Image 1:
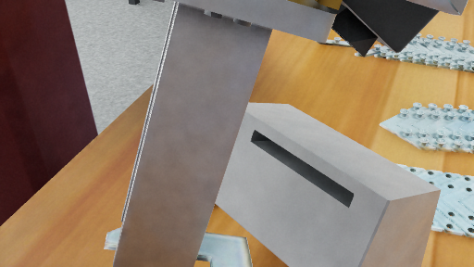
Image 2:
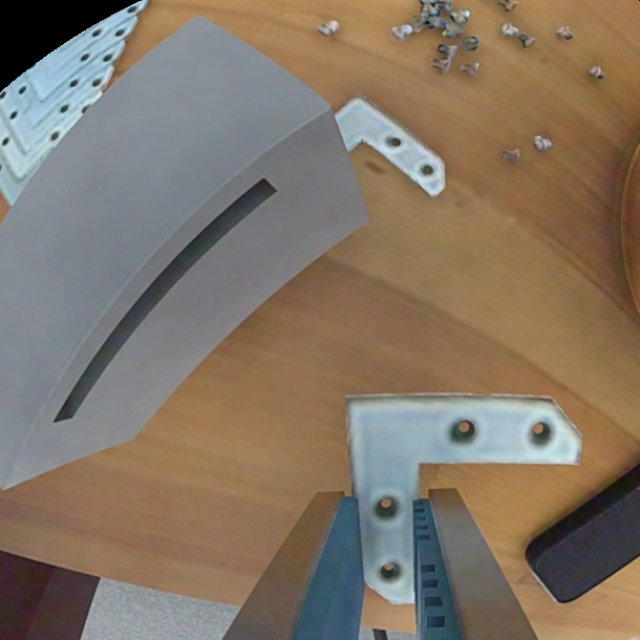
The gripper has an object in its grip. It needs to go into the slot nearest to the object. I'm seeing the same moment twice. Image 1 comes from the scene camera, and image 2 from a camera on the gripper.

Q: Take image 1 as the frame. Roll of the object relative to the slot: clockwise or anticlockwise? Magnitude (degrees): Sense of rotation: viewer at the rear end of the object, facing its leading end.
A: 1 degree anticlockwise
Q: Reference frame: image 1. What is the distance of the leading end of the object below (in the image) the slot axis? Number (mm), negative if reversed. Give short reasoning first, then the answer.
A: Leading end at (246, 239), slot at (297, 165)
Gap along the axis ≈ 31.2 mm
Pushed straight in, it lands at (304, 225)
Its miss has a component of 60.8 px toward the bottom of the picture
Scale that way ≈ 2.65 px/mm
Offset = 60.8 / 2.65 = 22.9 mm
Answer: 22.9
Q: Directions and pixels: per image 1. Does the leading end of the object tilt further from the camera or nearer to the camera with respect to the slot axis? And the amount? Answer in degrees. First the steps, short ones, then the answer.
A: Leading end at (246, 239)
20 mm back along its center line: (207, 260)
If it were straight, that would be at (200, 250)
The difference has a component of 3.7 px nearer to the camera
At about 2.06 px/mm, that's 3.7 / 2.06 = 1.8 mm
Its rear end leans asin(1.8 / 20) = 5° that way, so its leading end points further from the camera
Answer: 5 degrees further
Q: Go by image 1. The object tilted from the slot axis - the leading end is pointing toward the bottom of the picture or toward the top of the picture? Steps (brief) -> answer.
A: Leading end at (246, 239)
20 mm back along its center line: (207, 260)
If it were straight, that would be at (200, 250)
The difference has a component of 11.6 px toward the bottom of the picture
At about 3.32 px/mm, that's 11.6 / 3.32 = 3.5 mm
Its rear end leans asin(3.5 / 20) = 10° that way, so its leading end points toward the top of the picture
Answer: up
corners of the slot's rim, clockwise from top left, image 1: (254, 129), (354, 194), (348, 207), (250, 141)
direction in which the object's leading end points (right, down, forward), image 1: [0.61, -0.17, 0.77]
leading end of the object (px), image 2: (345, 396)
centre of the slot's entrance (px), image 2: (142, 308)
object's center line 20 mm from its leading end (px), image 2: (424, 467)
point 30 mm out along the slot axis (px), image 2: (251, 452)
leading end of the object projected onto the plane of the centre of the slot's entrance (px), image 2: (247, 273)
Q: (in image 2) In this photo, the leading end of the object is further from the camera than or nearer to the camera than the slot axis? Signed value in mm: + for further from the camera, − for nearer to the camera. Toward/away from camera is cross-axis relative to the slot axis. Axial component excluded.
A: 15.2
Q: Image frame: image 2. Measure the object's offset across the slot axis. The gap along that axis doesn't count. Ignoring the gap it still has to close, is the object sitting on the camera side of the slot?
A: No
